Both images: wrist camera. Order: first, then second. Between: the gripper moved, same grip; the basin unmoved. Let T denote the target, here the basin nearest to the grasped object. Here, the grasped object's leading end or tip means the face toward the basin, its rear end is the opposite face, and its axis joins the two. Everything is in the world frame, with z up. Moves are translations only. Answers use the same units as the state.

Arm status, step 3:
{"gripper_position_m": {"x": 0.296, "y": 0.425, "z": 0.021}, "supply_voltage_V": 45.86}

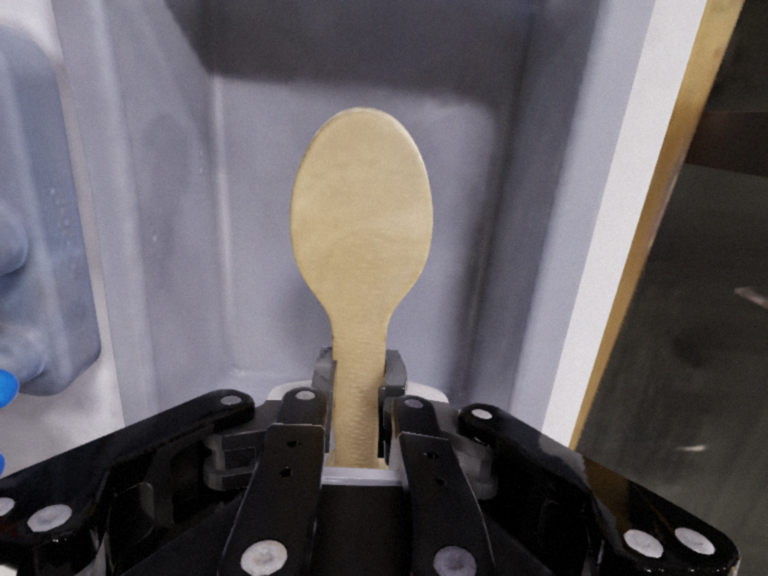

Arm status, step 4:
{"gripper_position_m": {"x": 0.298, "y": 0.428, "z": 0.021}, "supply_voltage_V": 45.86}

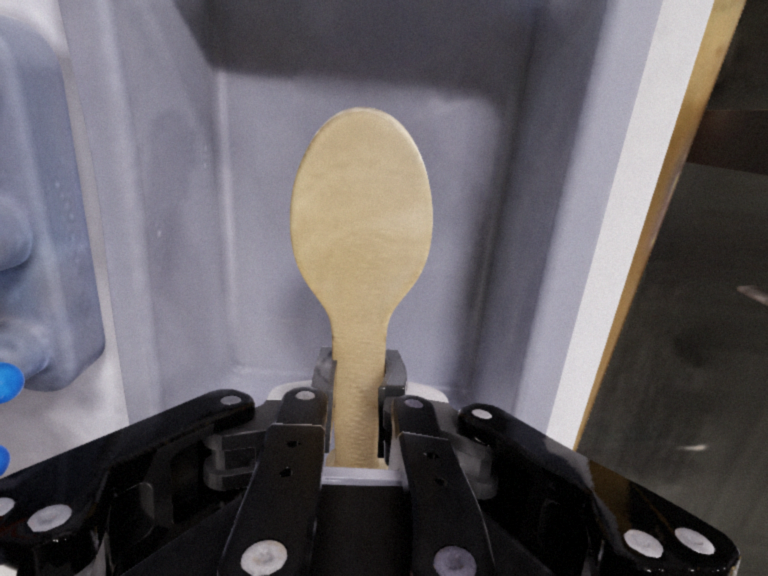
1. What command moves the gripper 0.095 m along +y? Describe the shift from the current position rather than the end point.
{"x": 0.000, "y": 0.095, "z": 0.000}
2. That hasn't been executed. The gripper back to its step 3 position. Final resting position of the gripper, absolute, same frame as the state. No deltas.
{"x": 0.296, "y": 0.425, "z": 0.021}
